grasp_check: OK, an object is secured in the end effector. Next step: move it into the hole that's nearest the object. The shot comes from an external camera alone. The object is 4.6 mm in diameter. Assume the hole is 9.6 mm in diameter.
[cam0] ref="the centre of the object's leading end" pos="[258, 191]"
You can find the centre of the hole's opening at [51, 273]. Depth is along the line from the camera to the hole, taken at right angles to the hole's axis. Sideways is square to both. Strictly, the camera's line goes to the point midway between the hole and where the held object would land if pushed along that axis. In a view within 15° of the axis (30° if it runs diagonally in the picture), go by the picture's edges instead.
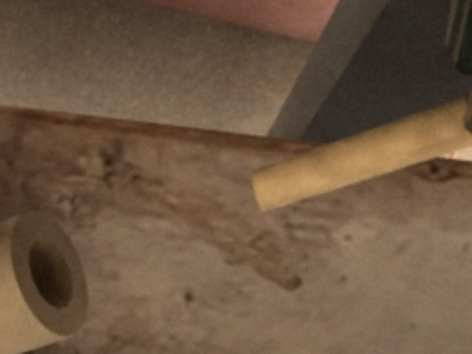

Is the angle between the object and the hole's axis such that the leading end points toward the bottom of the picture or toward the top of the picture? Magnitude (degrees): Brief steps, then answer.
Leading end at [258, 191]
10 mm back along its center line: [359, 157]
If it were straight, that would be at [356, 152]
The difference has a component of 6.3 px toward the bottom of the picture
At about 10.1 px/mm, that's 6.3 / 10.1 = 0.6 mm
Its tail end leans asin(0.6 / 10) = 3° that way, so its leading end points toward the top of the picture
Final answer: 3° up

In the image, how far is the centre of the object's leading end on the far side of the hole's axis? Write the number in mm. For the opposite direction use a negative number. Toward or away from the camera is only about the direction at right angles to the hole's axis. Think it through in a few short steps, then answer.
Leading end at [258, 191], hole at [51, 273]
Gap along the axis ≈ 27.5 mm
Pushed straight in, it lands at [51, 273]
Its miss has a component of 0.1 px further from the camera
Scale that way ≈ 3.97 px/mm
Offset = 0.1 / 3.97 = 0.0 mm
Final answer: 0.0

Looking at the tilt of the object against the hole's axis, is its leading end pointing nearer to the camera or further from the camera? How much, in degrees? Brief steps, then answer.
If it were straight, the object would be seen about 74° from end-on
It's seen about 81° from end-on
Its tail end leans 81 - 74 = 7° further from the camera, so its leading end points nearer to the camera
Final answer: 7° nearer
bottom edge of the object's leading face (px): [263, 212]
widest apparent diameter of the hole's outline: 73 px
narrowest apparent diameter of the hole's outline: 38 px
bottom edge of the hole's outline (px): [64, 308]
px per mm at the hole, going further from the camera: 4.0
